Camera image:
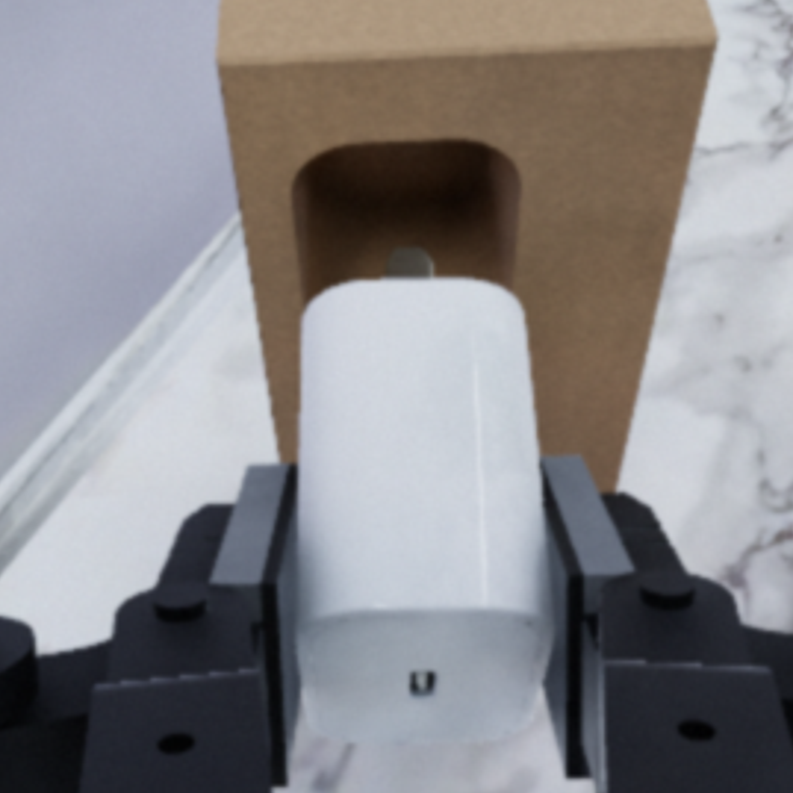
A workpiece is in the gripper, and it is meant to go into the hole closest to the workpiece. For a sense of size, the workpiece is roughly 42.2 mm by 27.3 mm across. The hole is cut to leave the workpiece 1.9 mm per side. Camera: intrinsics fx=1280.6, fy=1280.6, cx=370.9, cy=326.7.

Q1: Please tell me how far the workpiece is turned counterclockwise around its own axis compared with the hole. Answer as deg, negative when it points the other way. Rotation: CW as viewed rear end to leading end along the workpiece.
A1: -1
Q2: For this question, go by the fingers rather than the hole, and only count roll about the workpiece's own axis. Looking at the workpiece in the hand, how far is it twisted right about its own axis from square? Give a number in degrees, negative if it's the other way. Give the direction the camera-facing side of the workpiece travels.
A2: 1
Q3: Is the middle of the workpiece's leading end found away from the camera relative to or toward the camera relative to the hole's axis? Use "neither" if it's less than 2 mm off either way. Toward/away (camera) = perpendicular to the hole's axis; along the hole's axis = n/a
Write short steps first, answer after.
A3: Leading end at (407, 278), hole at (407, 260)
Gap along the axis ≈ 6.2 mm
Pushed straight in, it lands at (405, 245)
Its miss has a component of 14.6 px toward the camera
Scale that way ≈ 4.72 px/mm
Offset = 14.6 / 4.72 = 3.1 mm
Final answer: toward
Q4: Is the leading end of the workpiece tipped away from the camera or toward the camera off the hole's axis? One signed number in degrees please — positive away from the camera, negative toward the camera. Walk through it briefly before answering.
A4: If it were straight, the workpiece would be seen about 49° from end-on
It's seen about 52° from end-on
Its rear end leans 52 - 49 = 3° away from the camera, so its leading end points toward the camera
Final answer: -3
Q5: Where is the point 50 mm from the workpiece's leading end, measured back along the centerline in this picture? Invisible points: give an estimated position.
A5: (420, 620)
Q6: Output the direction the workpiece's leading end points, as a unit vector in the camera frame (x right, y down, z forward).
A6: [-0.01, -0.81, 0.58]
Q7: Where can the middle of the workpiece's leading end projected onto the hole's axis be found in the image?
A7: (409, 293)
